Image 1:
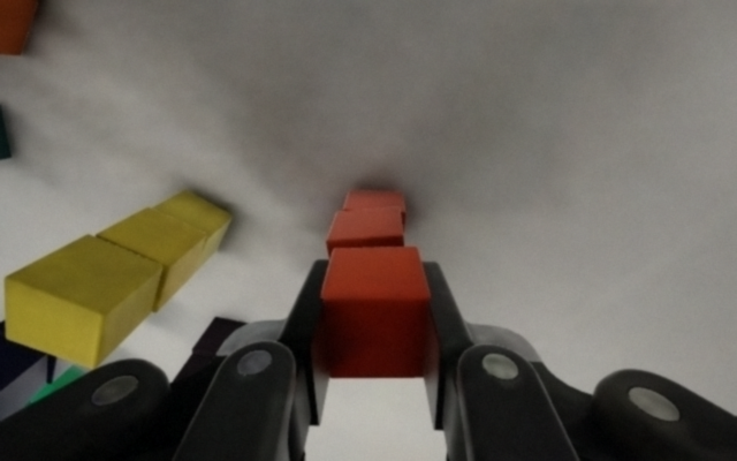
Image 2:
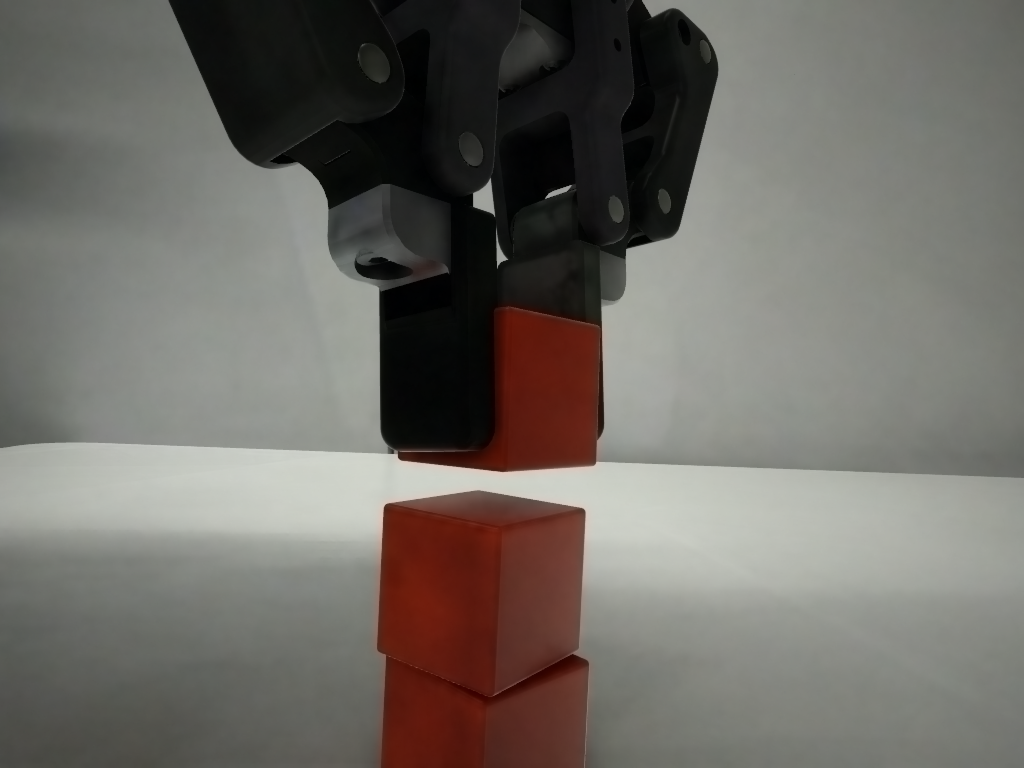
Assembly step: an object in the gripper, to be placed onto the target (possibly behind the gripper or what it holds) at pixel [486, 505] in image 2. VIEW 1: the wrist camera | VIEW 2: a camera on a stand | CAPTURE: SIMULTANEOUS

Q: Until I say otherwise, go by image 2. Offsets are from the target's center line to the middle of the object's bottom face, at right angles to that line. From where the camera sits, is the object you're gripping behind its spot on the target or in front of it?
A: Behind
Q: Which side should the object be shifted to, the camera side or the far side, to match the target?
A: The camera side, 2.5 mm.
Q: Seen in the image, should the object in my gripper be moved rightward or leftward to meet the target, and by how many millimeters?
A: Leftward, 1.6 mm
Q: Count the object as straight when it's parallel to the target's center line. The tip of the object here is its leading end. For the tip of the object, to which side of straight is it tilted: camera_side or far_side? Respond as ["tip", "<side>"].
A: ["tip", "camera_side"]
